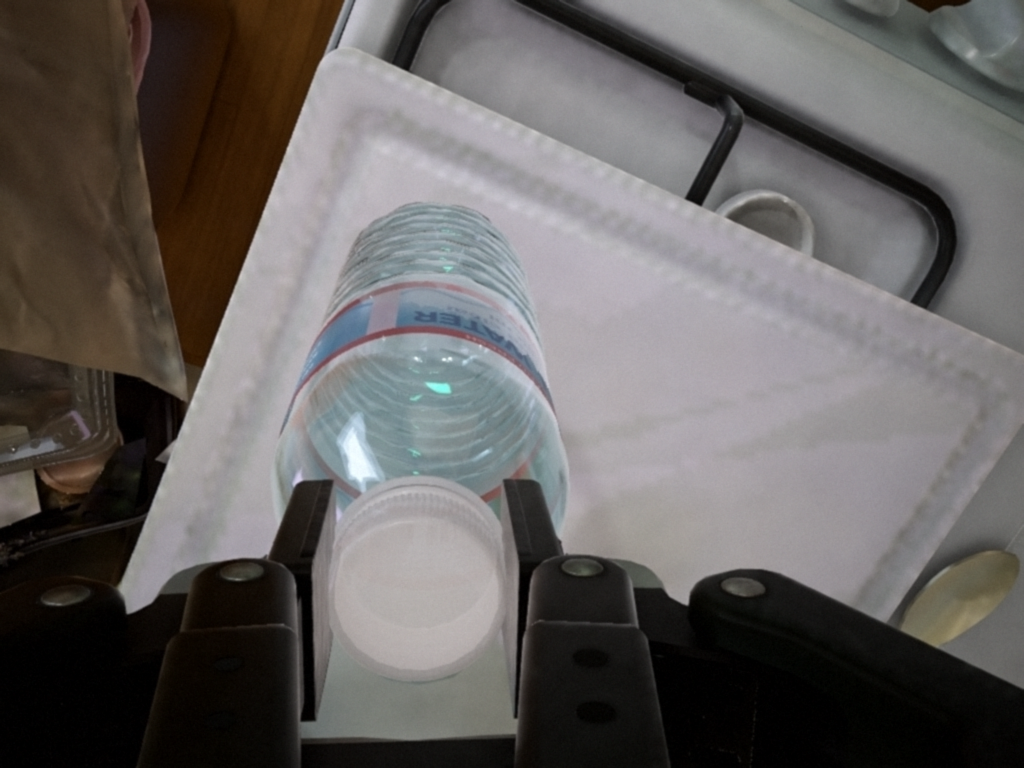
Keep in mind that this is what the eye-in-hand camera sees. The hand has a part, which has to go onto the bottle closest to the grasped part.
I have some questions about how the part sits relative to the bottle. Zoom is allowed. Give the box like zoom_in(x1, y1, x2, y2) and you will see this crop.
zoom_in(110, 308, 570, 768)
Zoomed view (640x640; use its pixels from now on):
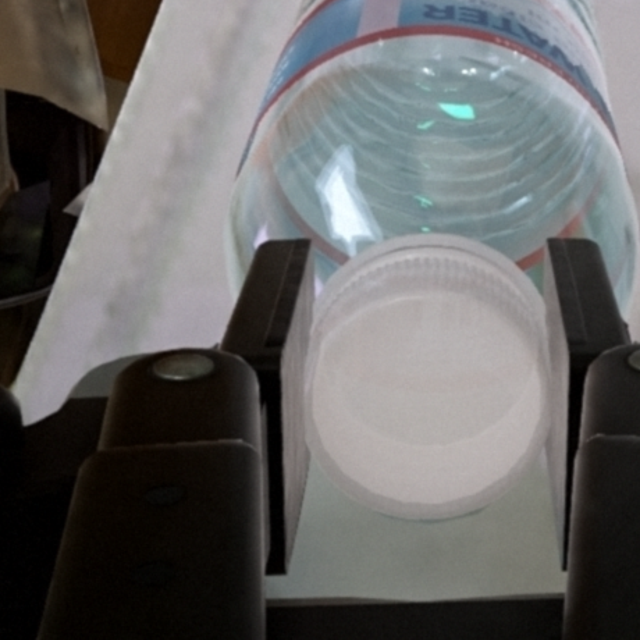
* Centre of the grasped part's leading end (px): (429, 350)
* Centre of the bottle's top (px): (428, 442)
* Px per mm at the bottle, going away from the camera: 6.9
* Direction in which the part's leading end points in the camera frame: [-0.07, -0.25, 0.97]
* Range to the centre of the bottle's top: 18.0 cm
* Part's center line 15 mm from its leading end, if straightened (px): (426, 426)
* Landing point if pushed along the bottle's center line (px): (430, 327)

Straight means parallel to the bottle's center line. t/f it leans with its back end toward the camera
true

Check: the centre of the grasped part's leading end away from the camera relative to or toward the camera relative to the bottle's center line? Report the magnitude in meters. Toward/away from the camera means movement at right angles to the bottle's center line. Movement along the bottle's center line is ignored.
Toward, 0.016 m

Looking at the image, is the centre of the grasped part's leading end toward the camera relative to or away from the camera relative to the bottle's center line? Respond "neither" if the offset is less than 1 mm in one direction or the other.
Toward
